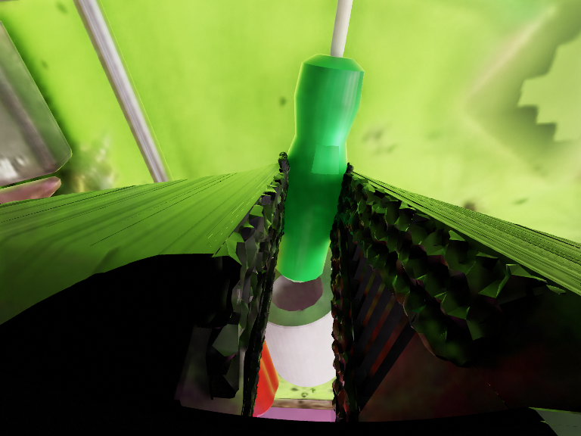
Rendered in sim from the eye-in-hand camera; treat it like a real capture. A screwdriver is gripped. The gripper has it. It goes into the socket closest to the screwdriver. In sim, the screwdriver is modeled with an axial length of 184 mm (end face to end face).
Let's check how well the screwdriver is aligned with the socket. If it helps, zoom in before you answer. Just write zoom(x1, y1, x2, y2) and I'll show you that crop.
zoom(140, 90, 420, 370)
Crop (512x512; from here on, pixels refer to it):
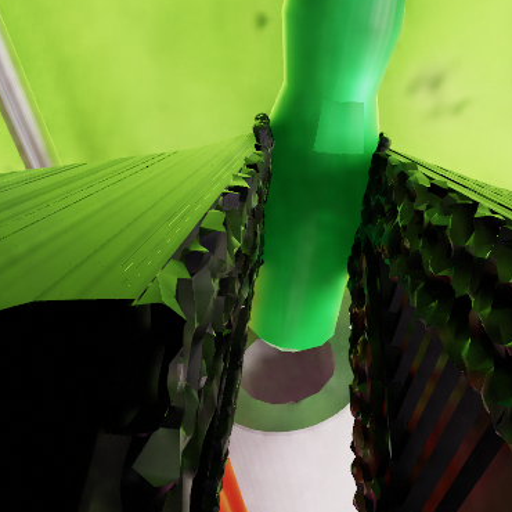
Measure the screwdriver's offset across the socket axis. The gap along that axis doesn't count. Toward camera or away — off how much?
6 mm away from the camera.
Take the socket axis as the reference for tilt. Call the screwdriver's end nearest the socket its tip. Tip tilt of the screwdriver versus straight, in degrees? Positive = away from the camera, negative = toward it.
+4°
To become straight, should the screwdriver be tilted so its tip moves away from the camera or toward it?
It should be tilted so its tip moves toward the camera.
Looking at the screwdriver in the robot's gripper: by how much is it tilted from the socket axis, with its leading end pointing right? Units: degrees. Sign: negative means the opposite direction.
-15
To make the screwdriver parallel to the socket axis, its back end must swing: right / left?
left
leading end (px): (288, 332)
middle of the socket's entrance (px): (286, 363)
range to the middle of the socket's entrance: 10.5 cm
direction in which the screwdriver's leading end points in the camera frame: [-0.11, 0.83, 0.54]
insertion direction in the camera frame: [0.16, 0.84, 0.51]
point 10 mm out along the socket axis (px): (278, 325)
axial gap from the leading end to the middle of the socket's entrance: 2 mm
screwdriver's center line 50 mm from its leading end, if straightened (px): (240, 91)
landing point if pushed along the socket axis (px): (290, 341)
